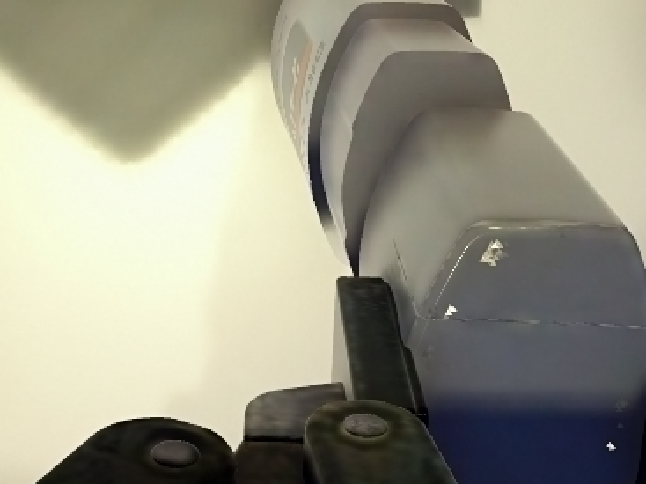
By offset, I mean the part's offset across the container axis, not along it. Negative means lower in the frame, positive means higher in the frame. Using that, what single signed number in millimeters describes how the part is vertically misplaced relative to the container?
-10.2 mm
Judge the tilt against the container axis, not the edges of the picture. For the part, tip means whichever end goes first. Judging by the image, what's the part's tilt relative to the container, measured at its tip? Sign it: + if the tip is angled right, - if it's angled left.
3°
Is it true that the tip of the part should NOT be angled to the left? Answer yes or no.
no
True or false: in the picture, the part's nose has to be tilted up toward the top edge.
False
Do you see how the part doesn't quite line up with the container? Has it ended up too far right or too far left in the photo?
It's ended up too far right.
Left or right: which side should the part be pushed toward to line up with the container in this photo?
left
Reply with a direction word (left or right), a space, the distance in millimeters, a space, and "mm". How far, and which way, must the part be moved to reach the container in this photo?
left 4.7 mm
